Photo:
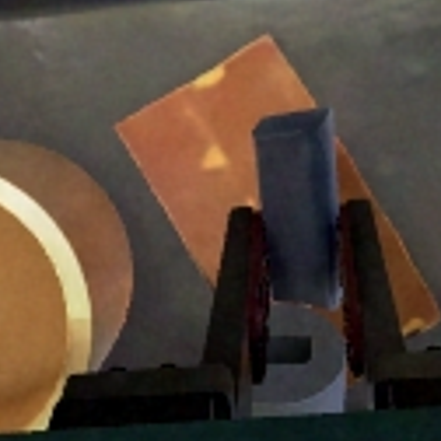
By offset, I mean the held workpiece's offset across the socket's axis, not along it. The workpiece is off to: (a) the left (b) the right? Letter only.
b

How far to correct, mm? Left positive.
7.0 mm

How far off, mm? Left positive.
-7.0 mm

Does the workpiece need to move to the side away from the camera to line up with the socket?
Yes

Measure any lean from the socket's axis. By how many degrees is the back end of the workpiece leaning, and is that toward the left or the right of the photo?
5°, toward the left.

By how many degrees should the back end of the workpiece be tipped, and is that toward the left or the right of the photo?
5°, toward the right.

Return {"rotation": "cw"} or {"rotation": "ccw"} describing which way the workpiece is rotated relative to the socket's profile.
{"rotation": "cw"}

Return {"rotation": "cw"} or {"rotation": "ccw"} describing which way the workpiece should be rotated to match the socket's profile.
{"rotation": "ccw"}

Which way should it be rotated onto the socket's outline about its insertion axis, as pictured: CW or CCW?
CCW

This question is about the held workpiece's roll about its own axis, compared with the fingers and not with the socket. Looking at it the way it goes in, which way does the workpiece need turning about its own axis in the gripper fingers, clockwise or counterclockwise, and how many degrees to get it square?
19° counterclockwise

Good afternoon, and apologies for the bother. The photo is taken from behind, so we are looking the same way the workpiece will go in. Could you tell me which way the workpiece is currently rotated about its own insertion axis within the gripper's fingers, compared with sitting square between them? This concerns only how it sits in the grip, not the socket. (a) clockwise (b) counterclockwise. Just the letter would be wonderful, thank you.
a

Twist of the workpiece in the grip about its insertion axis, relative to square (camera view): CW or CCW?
CW
